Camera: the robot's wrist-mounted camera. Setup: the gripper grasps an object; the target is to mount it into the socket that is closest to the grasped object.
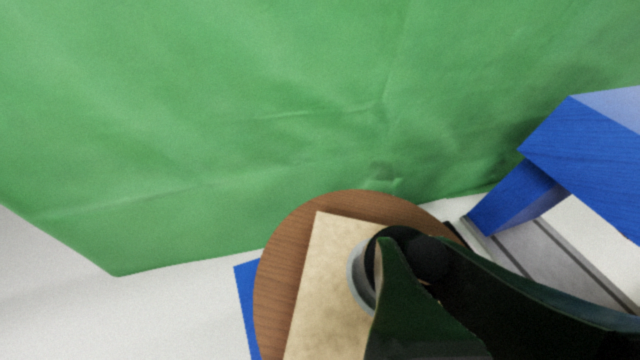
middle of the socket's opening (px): (388, 275)
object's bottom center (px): (395, 268)
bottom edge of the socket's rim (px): (395, 317)
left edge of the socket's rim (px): (351, 274)
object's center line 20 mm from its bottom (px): (408, 264)
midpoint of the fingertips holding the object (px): (410, 249)
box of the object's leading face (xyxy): [359, 231, 433, 310]
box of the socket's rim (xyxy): [351, 241, 425, 317]
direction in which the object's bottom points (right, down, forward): [-0.02, 0.44, 0.90]
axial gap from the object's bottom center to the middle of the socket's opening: 6.6 mm
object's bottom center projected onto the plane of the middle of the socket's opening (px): (392, 272)
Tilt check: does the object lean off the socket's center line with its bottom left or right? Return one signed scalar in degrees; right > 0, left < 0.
5
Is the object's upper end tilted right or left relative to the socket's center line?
left
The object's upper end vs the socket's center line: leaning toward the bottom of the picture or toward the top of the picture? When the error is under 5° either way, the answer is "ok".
down
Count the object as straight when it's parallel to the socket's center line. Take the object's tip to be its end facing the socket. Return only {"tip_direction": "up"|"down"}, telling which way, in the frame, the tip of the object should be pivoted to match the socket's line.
{"tip_direction": "down"}
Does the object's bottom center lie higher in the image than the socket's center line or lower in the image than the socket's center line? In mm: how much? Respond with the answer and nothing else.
2.0 mm higher
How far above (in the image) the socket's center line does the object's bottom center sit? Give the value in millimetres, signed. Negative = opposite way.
2.0
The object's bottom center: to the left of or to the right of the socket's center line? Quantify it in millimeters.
2.7 mm right
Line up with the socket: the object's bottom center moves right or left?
left
